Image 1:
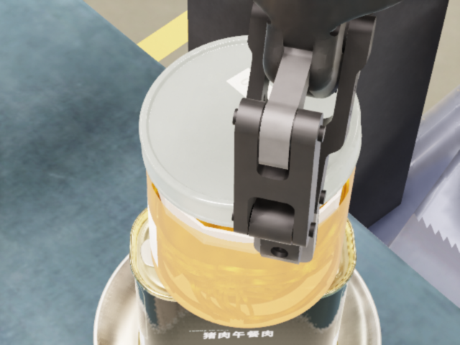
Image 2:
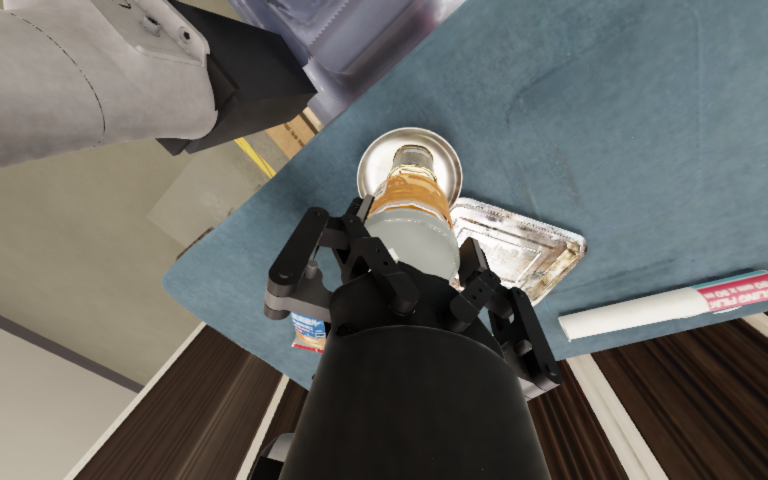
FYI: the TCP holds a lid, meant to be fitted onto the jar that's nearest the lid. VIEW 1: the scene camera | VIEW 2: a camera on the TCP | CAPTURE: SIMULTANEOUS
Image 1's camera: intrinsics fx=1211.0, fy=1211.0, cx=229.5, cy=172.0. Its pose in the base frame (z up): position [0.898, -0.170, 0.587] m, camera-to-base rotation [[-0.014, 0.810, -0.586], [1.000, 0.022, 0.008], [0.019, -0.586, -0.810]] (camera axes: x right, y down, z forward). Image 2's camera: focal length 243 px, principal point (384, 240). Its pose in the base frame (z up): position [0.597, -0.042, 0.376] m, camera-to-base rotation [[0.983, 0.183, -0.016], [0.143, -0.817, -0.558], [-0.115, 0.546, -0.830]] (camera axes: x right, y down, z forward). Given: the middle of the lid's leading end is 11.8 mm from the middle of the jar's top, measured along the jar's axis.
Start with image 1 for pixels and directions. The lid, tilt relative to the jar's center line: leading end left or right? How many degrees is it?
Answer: Right, 5.4°
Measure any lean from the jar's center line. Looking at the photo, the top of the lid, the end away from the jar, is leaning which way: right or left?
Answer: left
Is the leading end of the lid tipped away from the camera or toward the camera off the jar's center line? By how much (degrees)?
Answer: Toward, 0.2°
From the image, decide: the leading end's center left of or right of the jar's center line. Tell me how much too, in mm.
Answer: Left, 0.2 mm
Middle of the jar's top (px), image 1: (250, 156)
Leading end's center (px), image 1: (251, 137)
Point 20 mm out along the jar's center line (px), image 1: (252, 124)
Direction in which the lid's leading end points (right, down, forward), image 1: [0.07, 0.59, 0.80]
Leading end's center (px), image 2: (404, 253)
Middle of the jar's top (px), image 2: (405, 244)
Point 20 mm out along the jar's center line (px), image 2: (404, 259)
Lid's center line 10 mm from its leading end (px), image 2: (403, 261)
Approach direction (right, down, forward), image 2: [0.11, -0.55, 0.83]
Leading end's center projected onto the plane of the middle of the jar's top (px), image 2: (405, 244)
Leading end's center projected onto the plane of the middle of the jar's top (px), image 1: (250, 155)
